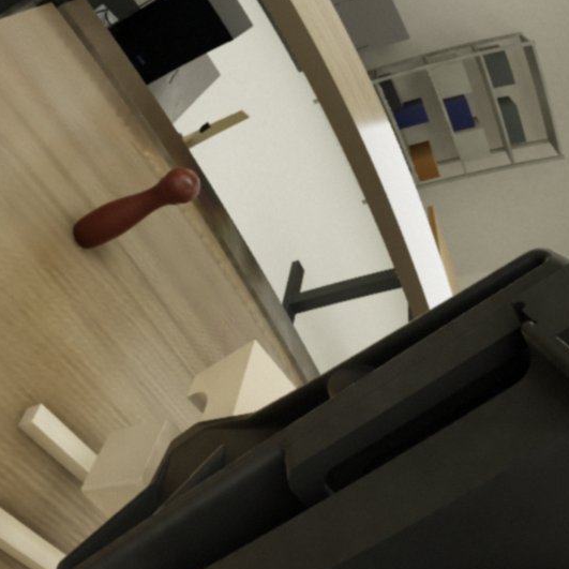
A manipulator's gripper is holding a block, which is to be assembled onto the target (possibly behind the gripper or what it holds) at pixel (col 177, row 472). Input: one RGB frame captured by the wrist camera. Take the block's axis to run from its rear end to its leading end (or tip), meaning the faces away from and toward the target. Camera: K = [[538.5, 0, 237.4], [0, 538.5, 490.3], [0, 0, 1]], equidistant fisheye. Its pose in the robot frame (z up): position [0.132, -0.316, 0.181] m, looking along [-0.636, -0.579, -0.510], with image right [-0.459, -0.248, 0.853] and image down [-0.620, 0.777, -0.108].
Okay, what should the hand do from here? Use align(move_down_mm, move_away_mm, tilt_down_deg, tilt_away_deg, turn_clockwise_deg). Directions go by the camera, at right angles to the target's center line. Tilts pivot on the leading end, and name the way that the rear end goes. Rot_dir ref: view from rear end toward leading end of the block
align(4.5, -1.5, 14, 2, -3)
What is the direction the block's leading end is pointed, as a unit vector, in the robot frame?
[-0.21, 0.14, -0.97]
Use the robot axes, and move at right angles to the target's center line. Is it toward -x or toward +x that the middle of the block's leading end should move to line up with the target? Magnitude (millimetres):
-x, 2 mm
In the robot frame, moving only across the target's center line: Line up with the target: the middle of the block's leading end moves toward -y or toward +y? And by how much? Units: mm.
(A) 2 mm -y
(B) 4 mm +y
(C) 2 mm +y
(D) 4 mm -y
B
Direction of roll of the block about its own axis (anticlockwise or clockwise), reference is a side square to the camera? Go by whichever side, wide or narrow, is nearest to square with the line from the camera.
Anticlockwise
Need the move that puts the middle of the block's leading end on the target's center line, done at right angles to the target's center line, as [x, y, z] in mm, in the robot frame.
[-2.2, 4.2, 0.0]
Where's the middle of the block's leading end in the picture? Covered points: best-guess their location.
(202, 454)
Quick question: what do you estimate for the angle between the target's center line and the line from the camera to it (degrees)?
53°
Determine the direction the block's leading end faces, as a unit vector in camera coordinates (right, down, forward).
[-0.77, 0.35, 0.54]
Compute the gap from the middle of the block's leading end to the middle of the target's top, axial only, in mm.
11 mm
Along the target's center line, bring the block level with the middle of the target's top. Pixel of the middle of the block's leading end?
(177, 459)
